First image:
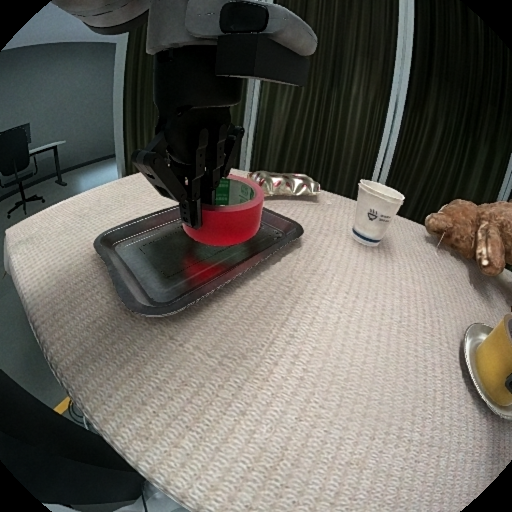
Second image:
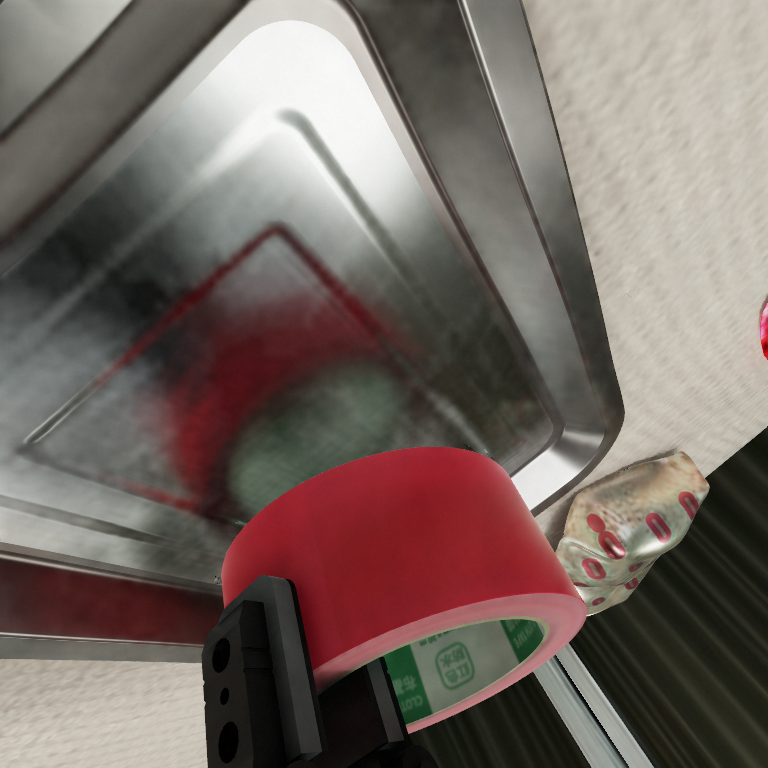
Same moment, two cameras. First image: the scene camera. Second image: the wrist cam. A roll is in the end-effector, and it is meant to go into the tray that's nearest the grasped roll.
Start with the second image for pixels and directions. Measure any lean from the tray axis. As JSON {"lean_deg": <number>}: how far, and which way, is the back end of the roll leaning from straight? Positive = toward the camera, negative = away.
{"lean_deg": 4}

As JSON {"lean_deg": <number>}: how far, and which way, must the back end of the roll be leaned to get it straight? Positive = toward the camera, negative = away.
{"lean_deg": -4}

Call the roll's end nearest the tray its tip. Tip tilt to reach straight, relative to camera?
4° toward the camera.

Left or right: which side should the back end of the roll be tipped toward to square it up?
Right

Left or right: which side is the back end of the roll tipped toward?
Left

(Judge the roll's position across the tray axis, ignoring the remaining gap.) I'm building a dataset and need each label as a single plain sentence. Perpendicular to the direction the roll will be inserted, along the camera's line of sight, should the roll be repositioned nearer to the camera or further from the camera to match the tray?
It should be repositioned nearer to the camera.

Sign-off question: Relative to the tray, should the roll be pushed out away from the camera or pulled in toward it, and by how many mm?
In toward the camera, 28.2 mm

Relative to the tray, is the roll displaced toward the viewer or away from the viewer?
Away from the viewer
